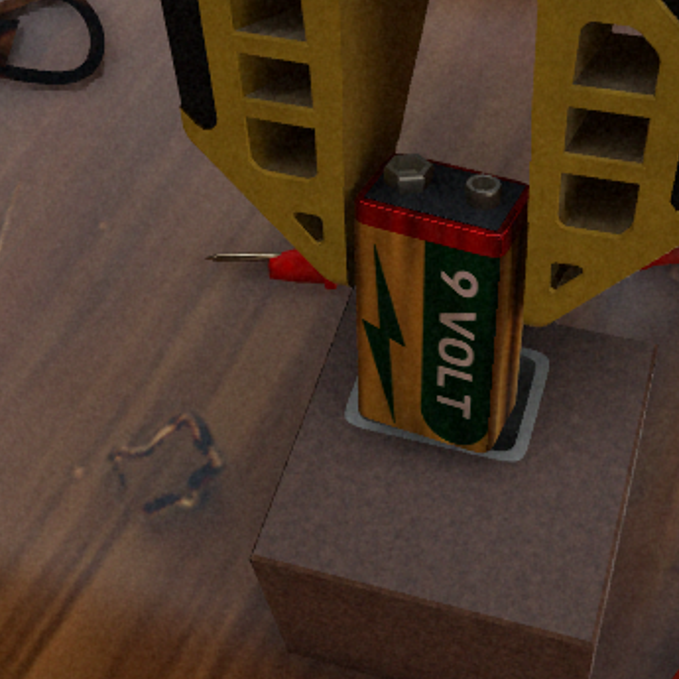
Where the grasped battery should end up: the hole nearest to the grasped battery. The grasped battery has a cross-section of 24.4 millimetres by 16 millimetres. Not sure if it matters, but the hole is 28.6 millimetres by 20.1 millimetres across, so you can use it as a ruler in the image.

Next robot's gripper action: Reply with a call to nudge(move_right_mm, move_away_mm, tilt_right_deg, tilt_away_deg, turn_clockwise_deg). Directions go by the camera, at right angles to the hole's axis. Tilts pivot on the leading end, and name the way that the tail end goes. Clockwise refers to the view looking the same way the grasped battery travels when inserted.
nudge(2.1, 5.8, -5, -16, -6)
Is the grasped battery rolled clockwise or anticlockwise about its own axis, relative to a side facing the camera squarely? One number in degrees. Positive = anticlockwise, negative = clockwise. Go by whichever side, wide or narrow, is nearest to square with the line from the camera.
-21
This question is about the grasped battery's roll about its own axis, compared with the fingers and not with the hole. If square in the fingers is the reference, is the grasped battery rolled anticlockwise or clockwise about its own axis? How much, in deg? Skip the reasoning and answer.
7° clockwise
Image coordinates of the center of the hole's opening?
(447, 388)
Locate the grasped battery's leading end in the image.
(437, 408)
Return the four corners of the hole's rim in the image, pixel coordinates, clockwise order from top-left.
(387, 326), (539, 358), (512, 455), (354, 418)
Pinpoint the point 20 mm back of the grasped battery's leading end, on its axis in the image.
(440, 320)
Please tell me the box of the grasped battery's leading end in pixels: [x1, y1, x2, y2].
[354, 360, 519, 459]
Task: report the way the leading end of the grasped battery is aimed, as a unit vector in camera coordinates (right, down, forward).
[-0.01, 0.78, 0.63]
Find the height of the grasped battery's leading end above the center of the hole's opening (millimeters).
3.3
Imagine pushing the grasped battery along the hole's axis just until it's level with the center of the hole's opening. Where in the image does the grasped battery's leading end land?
(438, 417)
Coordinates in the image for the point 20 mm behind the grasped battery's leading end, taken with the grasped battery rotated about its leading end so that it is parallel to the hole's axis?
(432, 346)
